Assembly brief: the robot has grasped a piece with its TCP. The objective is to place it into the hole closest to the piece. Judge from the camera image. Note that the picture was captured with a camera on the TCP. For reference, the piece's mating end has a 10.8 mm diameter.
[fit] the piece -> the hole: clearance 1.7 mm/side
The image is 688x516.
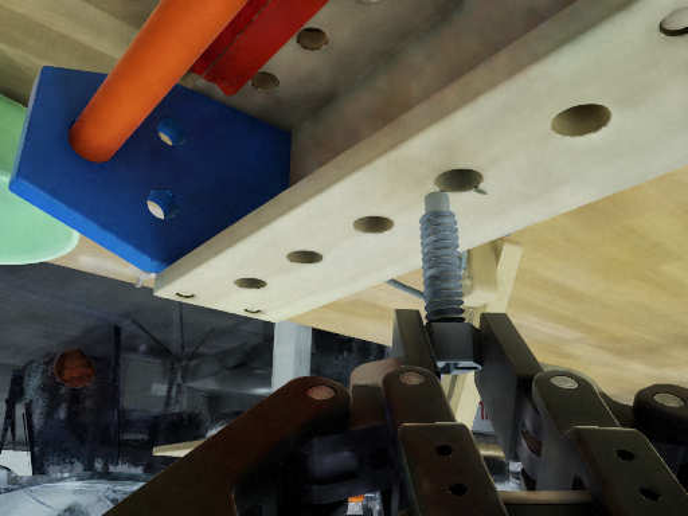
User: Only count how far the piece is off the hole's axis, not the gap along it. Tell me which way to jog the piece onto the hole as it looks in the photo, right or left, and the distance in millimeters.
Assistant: Right, 6.8 millimeters

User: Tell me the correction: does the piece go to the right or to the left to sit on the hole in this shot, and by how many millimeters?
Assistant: To the right, 6.8 millimeters

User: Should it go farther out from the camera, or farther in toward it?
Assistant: Farther out from the camera, 2.9 mm.

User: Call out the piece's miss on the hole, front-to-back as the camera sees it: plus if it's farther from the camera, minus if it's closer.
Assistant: -2.9 mm

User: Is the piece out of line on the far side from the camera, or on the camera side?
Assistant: On the camera side, 2.9 mm.
